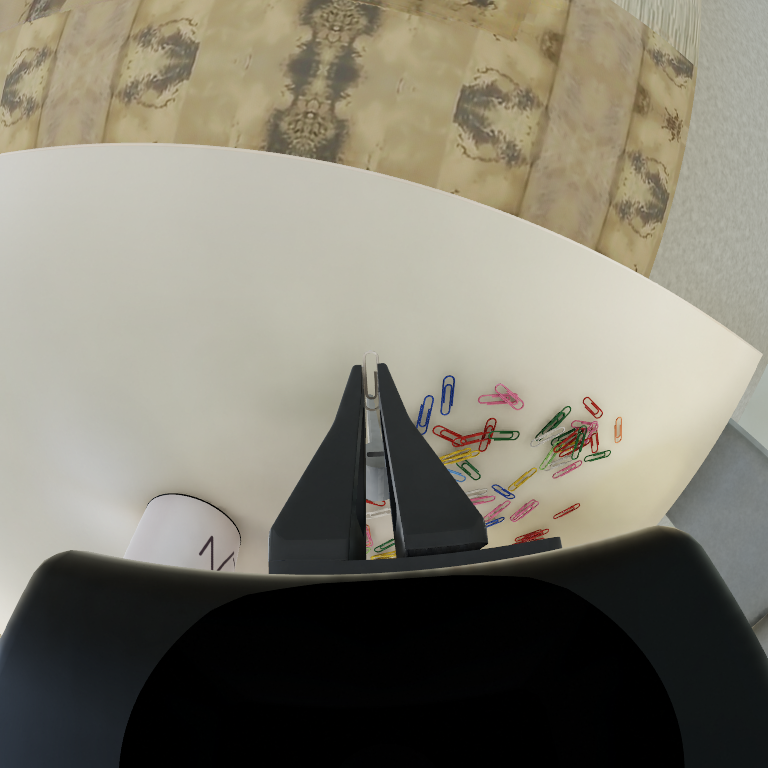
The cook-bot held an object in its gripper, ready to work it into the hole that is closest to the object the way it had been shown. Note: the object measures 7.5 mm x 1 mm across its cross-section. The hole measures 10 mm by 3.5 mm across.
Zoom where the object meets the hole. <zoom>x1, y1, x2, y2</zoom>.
<zoom>320, 310, 480, 470</zoom>
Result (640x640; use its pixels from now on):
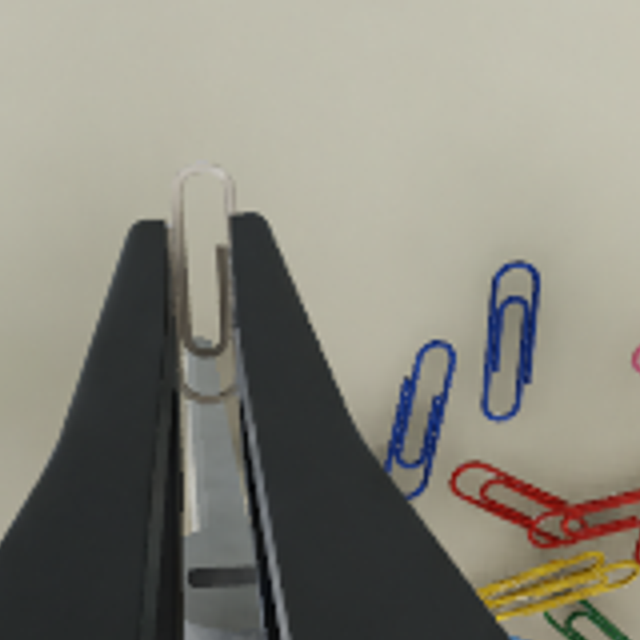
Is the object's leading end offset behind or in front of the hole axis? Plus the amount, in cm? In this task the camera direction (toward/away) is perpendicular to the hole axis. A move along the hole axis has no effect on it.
In front, 0.02 cm
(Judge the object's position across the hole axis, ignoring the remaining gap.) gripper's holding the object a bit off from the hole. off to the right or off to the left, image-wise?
to the left
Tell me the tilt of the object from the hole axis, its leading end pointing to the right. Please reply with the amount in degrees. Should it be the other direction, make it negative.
3
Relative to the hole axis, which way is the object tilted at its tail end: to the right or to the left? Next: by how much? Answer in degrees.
Left, 3°
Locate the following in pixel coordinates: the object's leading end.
(211, 404)
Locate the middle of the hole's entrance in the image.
(231, 576)
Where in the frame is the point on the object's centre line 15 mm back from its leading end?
(202, 276)
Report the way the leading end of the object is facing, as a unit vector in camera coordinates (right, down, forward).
[0.04, 0.88, 0.47]
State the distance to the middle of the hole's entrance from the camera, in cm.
17.0 cm
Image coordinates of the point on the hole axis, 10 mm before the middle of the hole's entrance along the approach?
(231, 505)
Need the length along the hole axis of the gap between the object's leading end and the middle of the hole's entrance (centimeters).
2.32 cm
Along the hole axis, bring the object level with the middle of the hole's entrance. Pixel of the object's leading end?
(212, 577)
